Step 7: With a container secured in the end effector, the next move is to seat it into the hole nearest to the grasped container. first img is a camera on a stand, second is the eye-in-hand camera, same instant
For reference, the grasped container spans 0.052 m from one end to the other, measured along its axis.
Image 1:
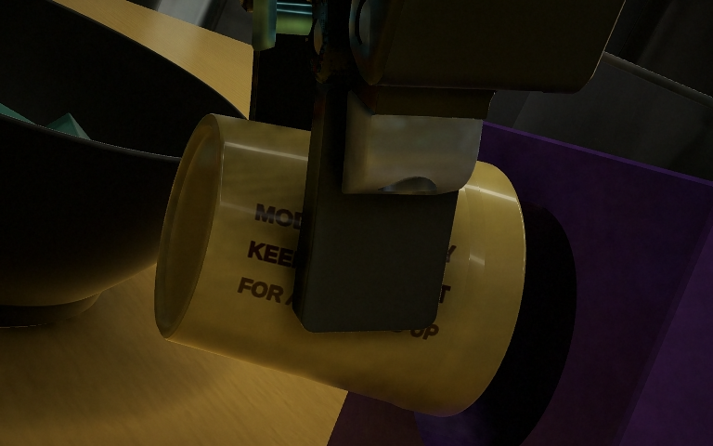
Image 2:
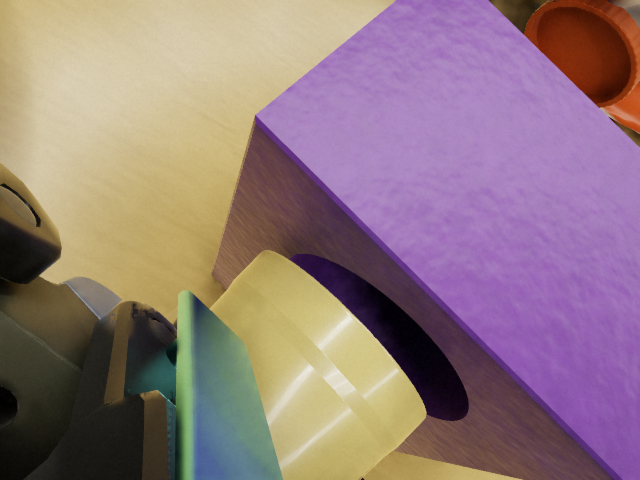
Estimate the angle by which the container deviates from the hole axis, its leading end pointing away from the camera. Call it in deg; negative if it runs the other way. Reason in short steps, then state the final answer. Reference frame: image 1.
If it were straight, the container would be seen about 59° from end-on
It's seen about 62° from end-on
Its rear end leans 62 - 59 = 3° further from the camera, so its leading end points nearer to the camera
Answer: -3
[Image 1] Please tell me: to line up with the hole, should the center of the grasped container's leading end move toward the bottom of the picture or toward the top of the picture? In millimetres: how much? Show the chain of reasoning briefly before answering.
Leading end at (457, 288), hole at (485, 333)
Gap along the axis ≈ 5.3 mm
Pushed straight in, it lands at (480, 295)
Its miss has a component of 33.9 px toward the top of the picture
Scale that way ≈ 5.46 px/mm
Offset = 33.9 / 5.46 = 6.2 mm
Answer: 6.2 mm down
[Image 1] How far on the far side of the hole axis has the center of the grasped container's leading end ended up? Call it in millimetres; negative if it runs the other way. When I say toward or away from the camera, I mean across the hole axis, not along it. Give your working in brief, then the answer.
Image 1: leading end at (457, 288), hole at (485, 333)
Image 2: leading end at (339, 334), hole at (369, 339)
Let g be the gap along the axis, d the offset away from image 1's camera, and s the offset downward in image 1
s ≈ -6.2 mm
In image 1 it looks 7.3 mm out along the axis: 0.83 g + 0.55 d + 0.01 s = 7.3
In image 2 it looks -5.1 mm across the axis (right is positive): -1.0 d - 0.03 s = -5.1
Solving: g = 5.4 mm, d = 5.3 mm
Answer: 5.3
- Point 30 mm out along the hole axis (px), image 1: (342, 287)
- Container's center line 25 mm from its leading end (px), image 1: (333, 263)
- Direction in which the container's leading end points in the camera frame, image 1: [0.91, 0.20, 0.37]
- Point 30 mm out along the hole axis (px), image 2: (271, 452)
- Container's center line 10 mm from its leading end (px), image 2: (303, 370)
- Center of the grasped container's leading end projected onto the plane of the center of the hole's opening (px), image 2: (356, 315)
